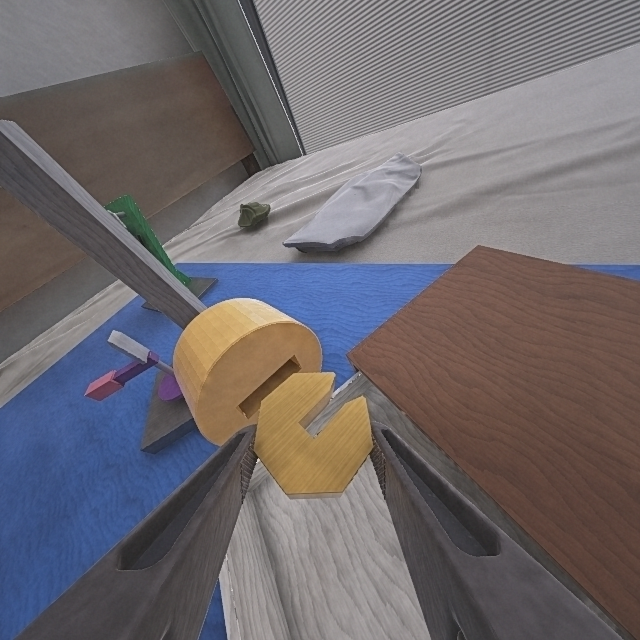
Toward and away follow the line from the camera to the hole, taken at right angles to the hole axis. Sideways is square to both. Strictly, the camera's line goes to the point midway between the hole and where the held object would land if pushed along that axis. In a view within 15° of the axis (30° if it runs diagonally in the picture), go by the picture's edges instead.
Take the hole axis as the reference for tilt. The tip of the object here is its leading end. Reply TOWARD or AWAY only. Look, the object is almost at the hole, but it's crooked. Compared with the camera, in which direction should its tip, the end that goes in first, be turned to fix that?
AWAY
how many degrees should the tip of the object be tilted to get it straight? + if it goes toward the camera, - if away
-14°
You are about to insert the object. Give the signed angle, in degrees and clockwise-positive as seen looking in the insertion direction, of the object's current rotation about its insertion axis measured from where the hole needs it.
+8°
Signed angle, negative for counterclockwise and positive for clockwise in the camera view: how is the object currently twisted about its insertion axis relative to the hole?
8°
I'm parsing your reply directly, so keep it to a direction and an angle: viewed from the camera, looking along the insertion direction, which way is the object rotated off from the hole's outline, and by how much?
clockwise 8°
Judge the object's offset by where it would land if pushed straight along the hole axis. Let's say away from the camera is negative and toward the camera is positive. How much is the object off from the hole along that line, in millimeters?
+25 mm
